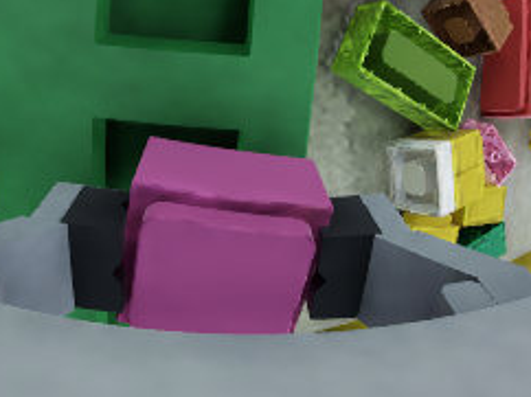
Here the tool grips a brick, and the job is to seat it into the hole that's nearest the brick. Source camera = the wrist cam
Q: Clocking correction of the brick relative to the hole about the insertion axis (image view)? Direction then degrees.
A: CCW 5.2 deg
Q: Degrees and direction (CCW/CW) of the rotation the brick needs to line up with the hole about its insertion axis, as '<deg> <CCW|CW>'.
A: 5.2 CCW
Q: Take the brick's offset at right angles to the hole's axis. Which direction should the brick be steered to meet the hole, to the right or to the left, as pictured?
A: It should be steered to the left.
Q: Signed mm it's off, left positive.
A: -12 mm
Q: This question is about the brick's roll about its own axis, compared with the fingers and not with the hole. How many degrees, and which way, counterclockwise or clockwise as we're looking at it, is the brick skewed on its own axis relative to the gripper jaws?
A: 6.9 degrees clockwise
